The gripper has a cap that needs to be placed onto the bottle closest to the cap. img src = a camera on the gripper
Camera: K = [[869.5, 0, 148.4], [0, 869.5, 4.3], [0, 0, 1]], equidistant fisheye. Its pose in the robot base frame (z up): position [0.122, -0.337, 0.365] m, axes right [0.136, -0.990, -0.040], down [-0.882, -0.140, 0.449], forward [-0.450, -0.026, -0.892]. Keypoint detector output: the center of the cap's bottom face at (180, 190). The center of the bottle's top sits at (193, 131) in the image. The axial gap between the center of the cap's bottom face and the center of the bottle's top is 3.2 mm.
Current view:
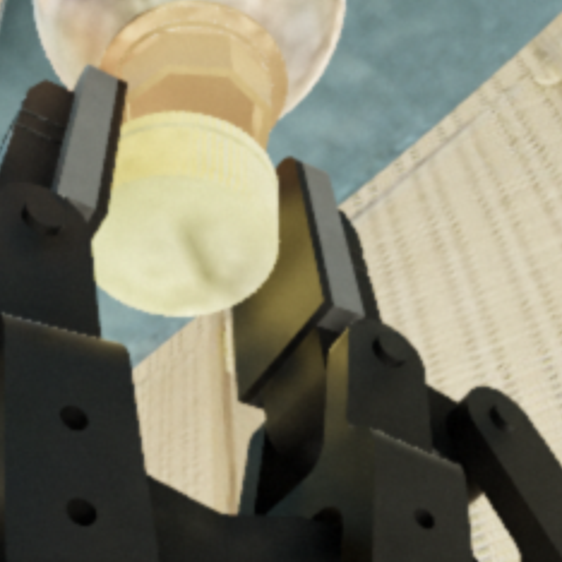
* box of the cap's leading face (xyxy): [84, 110, 277, 259]
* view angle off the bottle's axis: 35 deg
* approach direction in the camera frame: [0.04, -0.45, 0.89]
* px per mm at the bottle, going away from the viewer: 5.3
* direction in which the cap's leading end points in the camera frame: [0.09, -0.46, 0.88]
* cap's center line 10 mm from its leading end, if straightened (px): (179, 232)
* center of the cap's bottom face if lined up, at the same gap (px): (193, 143)
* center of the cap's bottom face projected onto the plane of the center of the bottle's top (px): (180, 177)
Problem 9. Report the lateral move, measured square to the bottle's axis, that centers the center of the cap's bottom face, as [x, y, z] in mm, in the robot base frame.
[9.2, -0.5, 0.0]
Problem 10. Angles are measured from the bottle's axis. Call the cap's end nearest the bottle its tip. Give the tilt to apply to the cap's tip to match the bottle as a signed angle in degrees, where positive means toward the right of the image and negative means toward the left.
-3°
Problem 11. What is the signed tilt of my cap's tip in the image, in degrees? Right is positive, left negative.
3°
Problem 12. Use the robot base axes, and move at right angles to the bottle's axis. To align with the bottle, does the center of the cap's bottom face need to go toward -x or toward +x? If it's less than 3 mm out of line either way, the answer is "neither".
+x
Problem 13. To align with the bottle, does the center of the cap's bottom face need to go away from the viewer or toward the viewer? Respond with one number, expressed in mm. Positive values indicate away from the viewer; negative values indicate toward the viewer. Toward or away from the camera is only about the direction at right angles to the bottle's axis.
-9.1
